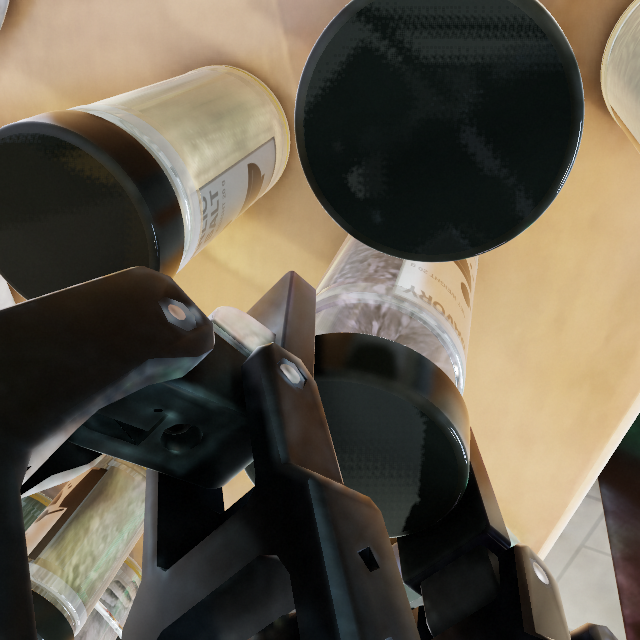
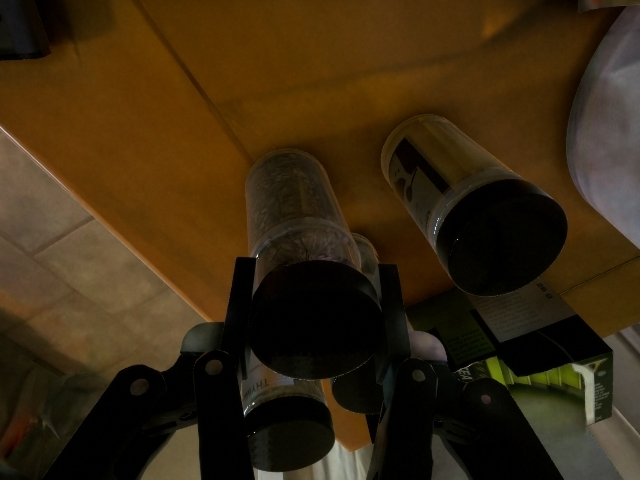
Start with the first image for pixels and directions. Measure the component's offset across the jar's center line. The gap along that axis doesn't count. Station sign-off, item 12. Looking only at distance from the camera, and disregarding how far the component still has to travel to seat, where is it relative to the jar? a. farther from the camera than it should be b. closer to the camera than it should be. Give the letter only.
b
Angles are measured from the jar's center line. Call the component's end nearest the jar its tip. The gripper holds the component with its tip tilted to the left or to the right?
The tip is tilted to the left.
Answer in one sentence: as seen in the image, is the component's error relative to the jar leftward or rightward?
Its error is rightward.
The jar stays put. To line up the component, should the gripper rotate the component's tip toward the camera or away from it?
Rotate the tip 3° away from the camera.
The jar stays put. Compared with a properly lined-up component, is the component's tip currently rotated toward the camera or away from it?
The tip is rotated 3° toward the camera.
